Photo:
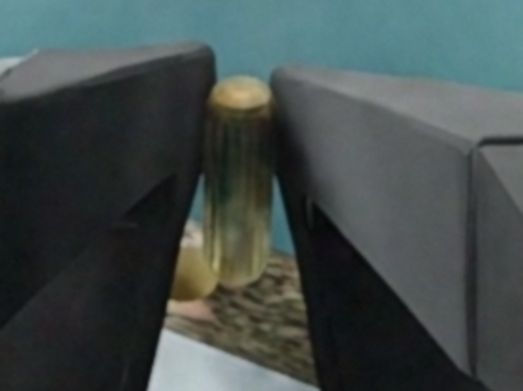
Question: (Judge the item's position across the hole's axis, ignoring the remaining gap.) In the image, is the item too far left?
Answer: No
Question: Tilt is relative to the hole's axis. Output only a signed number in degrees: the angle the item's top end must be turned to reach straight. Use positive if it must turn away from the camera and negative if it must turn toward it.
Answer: -7
